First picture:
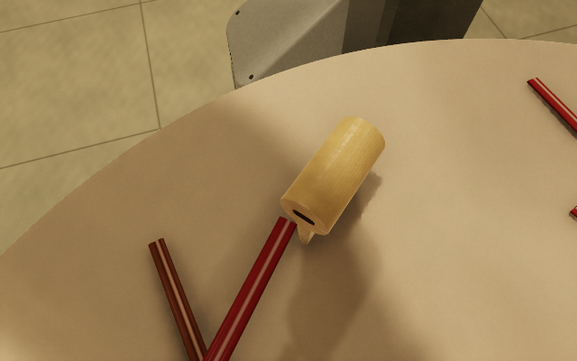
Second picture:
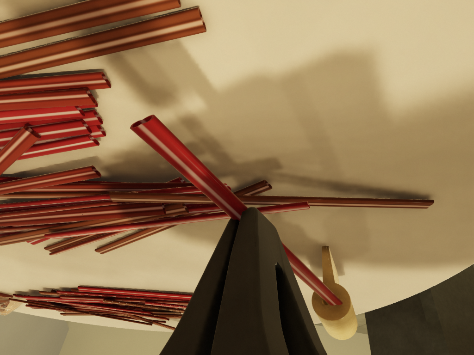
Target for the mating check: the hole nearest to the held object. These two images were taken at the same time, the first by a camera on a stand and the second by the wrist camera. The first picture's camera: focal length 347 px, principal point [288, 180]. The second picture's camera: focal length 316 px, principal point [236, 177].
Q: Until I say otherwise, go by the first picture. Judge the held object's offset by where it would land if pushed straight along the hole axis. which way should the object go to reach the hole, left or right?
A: right
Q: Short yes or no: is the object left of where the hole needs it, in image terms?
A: Yes
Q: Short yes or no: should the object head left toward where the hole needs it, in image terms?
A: No
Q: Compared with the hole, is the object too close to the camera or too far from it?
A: Too close
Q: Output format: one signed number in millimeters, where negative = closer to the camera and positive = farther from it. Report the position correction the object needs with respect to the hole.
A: 2.0
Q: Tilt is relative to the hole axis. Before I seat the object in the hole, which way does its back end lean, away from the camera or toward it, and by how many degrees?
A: Toward the camera, by 4 degrees.
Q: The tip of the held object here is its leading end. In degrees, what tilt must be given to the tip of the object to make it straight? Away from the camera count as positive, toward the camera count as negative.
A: -4°
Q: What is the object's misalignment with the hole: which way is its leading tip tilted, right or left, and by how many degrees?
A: Left, 8 degrees
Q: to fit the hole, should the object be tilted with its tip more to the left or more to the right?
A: right
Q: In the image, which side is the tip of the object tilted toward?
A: Left
